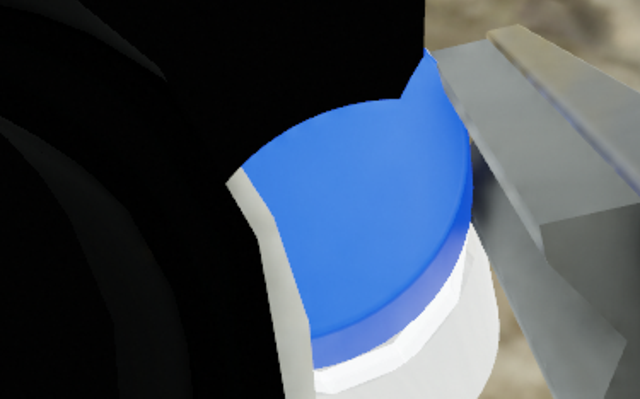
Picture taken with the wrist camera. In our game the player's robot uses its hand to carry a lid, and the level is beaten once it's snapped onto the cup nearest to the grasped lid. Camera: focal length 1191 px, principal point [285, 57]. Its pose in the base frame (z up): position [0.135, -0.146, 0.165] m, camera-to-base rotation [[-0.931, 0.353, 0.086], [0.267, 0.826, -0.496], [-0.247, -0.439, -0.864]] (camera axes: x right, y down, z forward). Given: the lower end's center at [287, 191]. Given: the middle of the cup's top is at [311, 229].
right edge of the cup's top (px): [463, 216]
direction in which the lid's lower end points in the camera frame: [0.16, 0.52, 0.84]
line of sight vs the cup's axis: 22.6 degrees
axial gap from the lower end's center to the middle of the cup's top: 10 mm
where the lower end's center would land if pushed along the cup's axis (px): [306, 218]
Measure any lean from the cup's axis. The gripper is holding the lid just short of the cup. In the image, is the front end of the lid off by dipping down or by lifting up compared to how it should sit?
down
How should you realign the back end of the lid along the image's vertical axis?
Tilt it down
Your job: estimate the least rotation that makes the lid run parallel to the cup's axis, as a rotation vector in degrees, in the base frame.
[-3, 6, 0]
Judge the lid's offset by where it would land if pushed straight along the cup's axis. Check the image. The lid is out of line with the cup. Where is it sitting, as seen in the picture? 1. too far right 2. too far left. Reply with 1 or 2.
2
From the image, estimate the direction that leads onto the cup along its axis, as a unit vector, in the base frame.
[0.00, 0.00, -1.00]
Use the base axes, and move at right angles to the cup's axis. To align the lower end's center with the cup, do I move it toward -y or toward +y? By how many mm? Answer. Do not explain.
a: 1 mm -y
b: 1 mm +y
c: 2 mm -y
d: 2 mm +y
d
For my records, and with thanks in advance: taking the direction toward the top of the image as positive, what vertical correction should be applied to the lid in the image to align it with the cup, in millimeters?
-2 mm
